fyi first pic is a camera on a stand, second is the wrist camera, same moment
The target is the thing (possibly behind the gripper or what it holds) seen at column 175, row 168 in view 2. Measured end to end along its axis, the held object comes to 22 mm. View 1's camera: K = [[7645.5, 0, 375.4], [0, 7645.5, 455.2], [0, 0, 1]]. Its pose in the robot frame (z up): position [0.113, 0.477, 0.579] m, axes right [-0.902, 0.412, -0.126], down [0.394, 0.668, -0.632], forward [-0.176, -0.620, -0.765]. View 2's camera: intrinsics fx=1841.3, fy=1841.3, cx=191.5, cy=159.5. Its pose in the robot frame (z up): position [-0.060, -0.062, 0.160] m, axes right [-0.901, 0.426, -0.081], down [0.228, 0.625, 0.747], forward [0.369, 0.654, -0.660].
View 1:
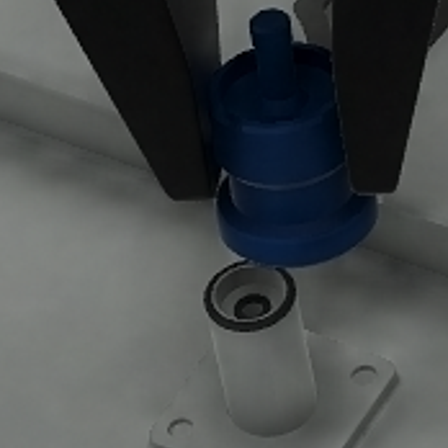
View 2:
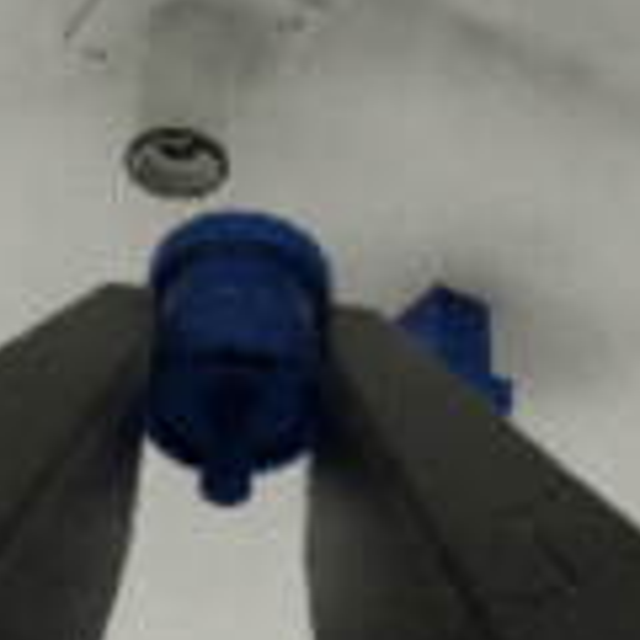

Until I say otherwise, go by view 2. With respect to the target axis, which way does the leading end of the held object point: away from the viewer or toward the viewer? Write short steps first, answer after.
If it were straight, the held object would be seen about 52° from end-on
It's seen about 41° from end-on
Its rear end leans 52 - 41 = 11° toward the viewer, so its leading end points away from the viewer
So: Away
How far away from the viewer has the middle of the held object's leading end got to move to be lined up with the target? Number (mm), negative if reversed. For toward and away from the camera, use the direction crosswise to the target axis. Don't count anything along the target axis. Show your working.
View 2: leading end at (240, 278), target at (175, 168)
View 1: leading end at (299, 221), target at (249, 292)
Let g be the gap along the axis, d the offset away from view 2's camera, and s the offset to the right in view 2
s ≈ 6.0 mm
In view 2 it looks 7.9 mm out along the axis: 0.75 g + 0.66 d - 0.02 s = 7.9
In view 1 it looks 5.3 mm out along the axis: 0.66 g - 0.73 d - 0.18 s = 5.3
Solving: g = 10.2 mm, d = 0.5 mm
So: -0.5
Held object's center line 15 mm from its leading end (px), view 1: (277, 86)
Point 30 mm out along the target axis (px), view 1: (201, 69)
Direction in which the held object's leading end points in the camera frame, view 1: [0.12, 0.77, 0.63]
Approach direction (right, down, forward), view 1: [0.13, 0.63, 0.76]
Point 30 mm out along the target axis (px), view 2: (138, 488)
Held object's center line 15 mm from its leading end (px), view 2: (228, 416)
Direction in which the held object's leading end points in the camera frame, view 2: [0.08, -0.61, 0.79]
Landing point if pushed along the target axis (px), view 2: (248, 179)
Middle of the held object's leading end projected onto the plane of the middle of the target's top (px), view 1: (314, 294)
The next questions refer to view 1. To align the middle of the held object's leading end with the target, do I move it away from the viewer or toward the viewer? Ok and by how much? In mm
1.9 mm away
